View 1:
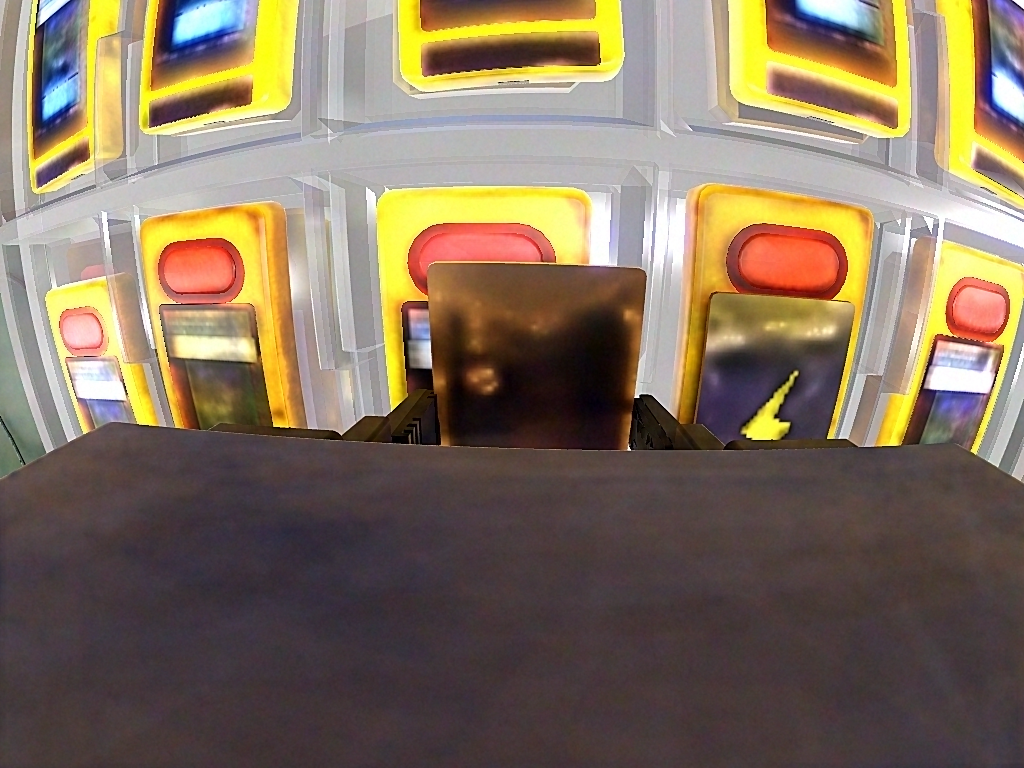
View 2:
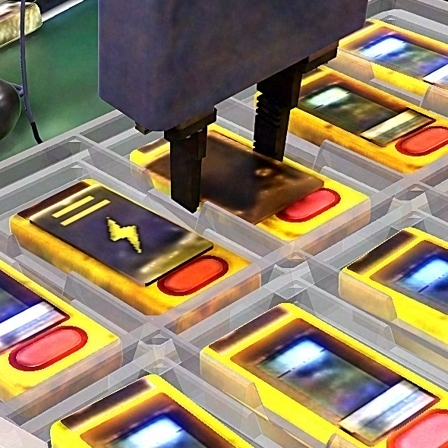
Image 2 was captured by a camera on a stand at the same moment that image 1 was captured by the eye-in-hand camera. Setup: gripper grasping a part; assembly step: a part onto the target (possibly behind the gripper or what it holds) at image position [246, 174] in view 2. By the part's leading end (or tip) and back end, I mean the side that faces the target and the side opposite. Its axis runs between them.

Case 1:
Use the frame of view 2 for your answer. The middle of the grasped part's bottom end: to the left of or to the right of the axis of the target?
Left

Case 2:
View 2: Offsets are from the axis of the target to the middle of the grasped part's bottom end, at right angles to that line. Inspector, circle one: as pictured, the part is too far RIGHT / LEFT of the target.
Left

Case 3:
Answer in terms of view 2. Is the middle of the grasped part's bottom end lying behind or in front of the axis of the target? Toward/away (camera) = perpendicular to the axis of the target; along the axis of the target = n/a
In front

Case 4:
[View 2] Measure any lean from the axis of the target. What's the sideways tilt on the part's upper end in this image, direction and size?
Left, 2°

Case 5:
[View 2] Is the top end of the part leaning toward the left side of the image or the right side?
Left side

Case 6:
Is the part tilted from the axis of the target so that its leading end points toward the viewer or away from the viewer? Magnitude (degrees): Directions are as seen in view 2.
0°

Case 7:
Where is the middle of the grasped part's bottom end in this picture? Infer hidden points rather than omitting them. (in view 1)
[533, 417]

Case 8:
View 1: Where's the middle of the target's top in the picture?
[482, 414]

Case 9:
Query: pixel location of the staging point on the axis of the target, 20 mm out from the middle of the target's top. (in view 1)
[471, 449]

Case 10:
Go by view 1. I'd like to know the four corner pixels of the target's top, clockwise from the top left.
[372, 191], [593, 189], [566, 576], [410, 563]

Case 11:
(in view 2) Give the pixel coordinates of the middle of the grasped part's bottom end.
[229, 177]

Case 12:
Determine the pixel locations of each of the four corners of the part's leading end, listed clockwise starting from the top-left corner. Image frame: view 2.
[135, 170], [209, 133], [326, 185], [251, 227]

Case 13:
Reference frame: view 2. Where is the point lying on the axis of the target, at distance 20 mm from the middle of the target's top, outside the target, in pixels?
[246, 141]

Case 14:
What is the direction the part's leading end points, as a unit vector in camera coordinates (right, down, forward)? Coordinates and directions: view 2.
[0.07, 0.85, 0.53]

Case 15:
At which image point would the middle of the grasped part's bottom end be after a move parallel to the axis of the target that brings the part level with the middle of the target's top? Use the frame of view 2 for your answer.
[229, 186]

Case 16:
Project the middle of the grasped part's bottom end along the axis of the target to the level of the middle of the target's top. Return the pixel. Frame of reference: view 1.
[534, 409]
